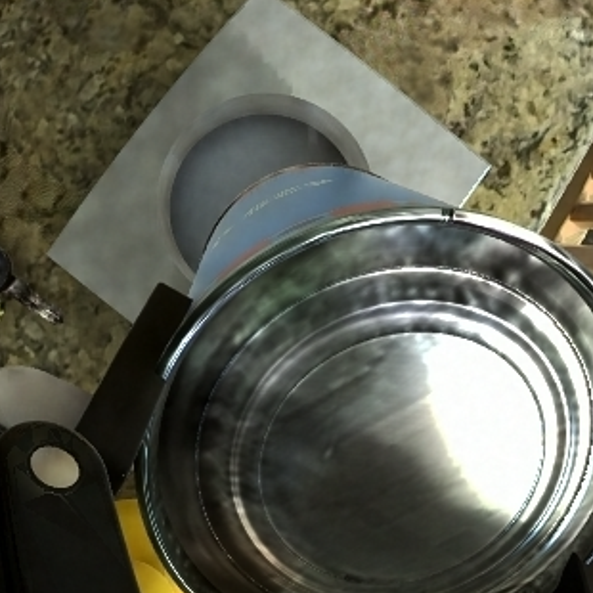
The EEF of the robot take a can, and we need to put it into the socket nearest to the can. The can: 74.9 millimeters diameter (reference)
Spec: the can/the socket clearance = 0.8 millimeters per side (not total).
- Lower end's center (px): (322, 288)
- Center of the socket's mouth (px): (266, 200)
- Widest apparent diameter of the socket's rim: 219 px
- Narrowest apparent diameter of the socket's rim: 216 px
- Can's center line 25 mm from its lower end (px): (333, 310)
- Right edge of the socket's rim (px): (374, 201)
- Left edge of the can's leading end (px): (197, 288)
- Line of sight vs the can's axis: 15°
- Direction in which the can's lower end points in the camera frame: [-0.19, -0.21, 0.96]
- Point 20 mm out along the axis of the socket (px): (267, 194)
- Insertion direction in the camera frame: [-0.19, -0.02, 0.98]
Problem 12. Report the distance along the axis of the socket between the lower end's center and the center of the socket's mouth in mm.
Unclear from nearly end-on: about 22 to 45 mm. A side view would settle it.
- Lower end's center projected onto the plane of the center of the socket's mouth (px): (313, 283)
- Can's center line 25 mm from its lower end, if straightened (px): (333, 292)
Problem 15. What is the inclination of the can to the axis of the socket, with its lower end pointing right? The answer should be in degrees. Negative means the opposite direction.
0
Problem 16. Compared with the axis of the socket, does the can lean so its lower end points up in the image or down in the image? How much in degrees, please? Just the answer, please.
11° up
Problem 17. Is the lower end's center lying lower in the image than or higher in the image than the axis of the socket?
Lower
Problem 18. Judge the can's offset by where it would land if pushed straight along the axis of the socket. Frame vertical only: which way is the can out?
Toward the bottom
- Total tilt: 11°
